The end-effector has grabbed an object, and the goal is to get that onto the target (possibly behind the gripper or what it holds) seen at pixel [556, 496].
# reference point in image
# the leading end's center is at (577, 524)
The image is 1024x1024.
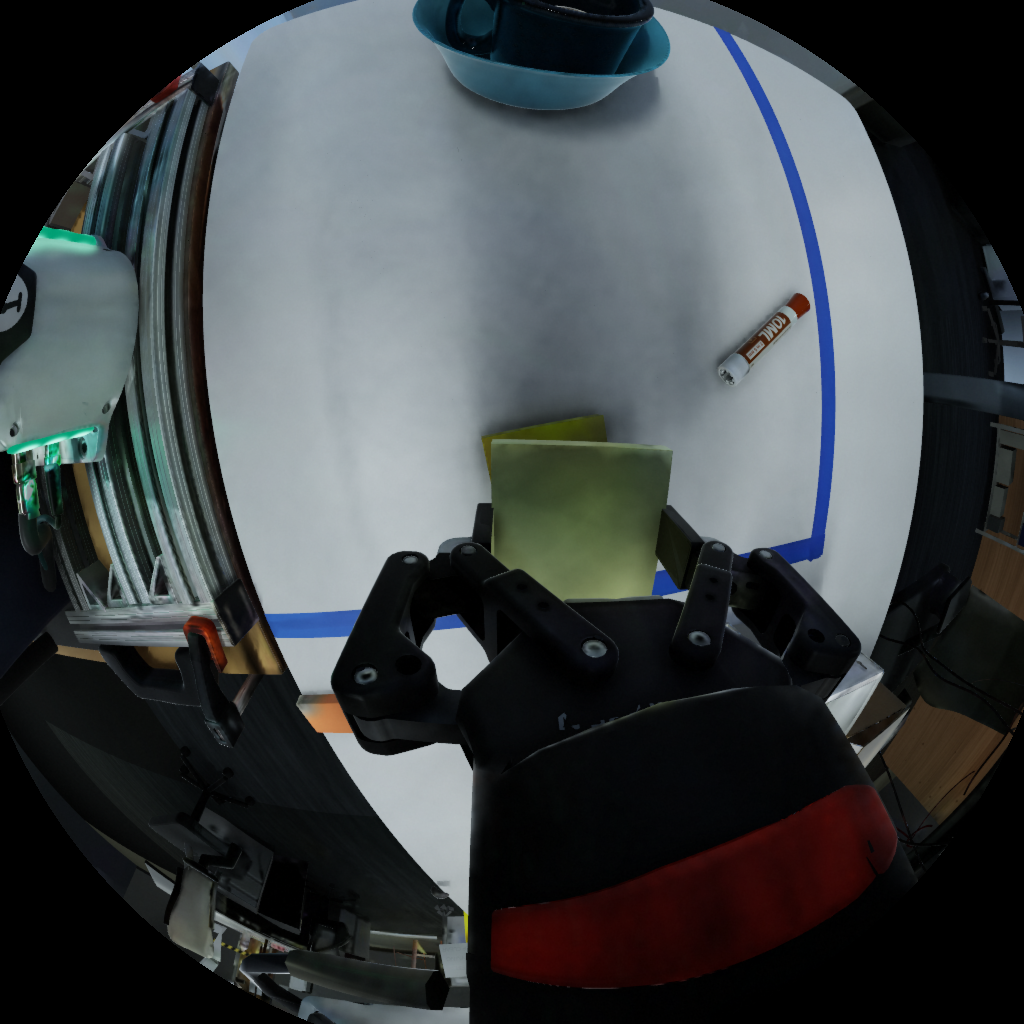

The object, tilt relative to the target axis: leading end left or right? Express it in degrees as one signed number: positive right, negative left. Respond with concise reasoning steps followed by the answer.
Leading end at (577, 524)
10 mm back along its center line: (581, 533)
If it were straight, that would be at (583, 531)
The difference has a component of 2.1 px left
At about 2.22 px/mm, that's 2.1 / 2.22 = 0.9 mm
Its tail end leans asin(0.9 / 10) = 5° that way, so its leading end points right
Answer: +5
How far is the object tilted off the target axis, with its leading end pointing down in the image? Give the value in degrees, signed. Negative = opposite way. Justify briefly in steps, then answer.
Leading end at (577, 524)
10 mm back along its center line: (581, 533)
If it were straight, that would be at (583, 531)
The difference has a component of 1.1 px down in the image
At about 2.2 px/mm, that's 1.1 / 2.2 = 0.5 mm
Its tail end leans asin(0.5 / 10) = 3° that way, so its leading end points up in the image
Answer: -3
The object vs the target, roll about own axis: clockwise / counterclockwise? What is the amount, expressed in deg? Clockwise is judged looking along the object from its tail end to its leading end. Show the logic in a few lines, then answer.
Across its leading end, its midline runs from (492, 523) to (656, 525)
Matched to the target, that would run from (494, 539) to (657, 509)
So it's rolled about 12° clockwise
Answer: clockwise, 12 deg
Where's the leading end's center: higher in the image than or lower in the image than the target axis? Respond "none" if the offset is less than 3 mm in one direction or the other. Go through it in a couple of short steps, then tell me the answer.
Leading end at (577, 524), target at (556, 496)
Gap along the axis ≈ 67.0 mm
Pushed straight on, it lands at (549, 490)
Its miss has a component of 6.6 px up in the image
Scale that way ≈ 1.56 px/mm
Offset = 6.6 / 1.56 = 4.2 mm
Answer: higher
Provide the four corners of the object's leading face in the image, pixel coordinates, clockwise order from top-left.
(492, 439), (666, 445), (644, 593), (492, 595)
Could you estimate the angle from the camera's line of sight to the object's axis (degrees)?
24 deg
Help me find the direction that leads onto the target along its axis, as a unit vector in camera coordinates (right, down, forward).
[-0.10, -0.29, 0.95]
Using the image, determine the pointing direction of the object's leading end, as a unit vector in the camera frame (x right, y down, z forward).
[-0.01, -0.34, 0.94]
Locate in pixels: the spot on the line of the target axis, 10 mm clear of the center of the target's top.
(559, 500)
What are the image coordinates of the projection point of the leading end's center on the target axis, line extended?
(587, 532)
